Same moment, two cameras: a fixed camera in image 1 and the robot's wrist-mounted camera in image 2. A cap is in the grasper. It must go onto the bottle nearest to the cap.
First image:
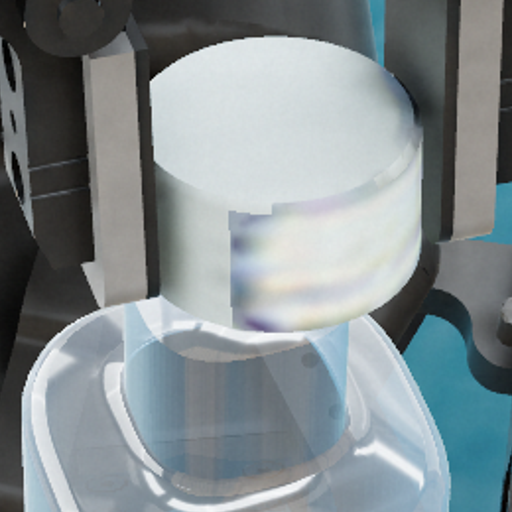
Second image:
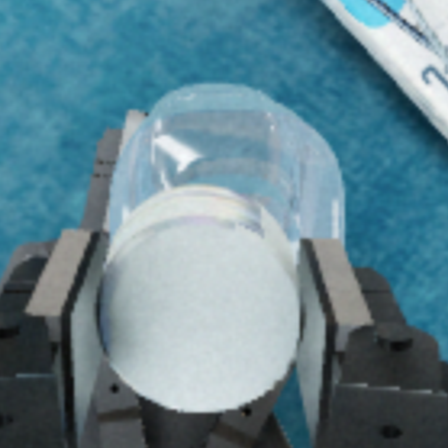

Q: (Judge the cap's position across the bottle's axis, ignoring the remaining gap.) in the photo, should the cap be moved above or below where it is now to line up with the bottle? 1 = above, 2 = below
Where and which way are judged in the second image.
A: 1
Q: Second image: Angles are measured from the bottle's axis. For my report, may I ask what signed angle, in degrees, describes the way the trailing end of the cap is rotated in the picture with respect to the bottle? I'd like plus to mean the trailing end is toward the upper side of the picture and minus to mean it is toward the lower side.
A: -8°
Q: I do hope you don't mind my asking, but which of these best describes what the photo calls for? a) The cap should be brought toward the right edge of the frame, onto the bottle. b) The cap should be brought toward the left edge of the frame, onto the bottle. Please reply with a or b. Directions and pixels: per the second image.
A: a
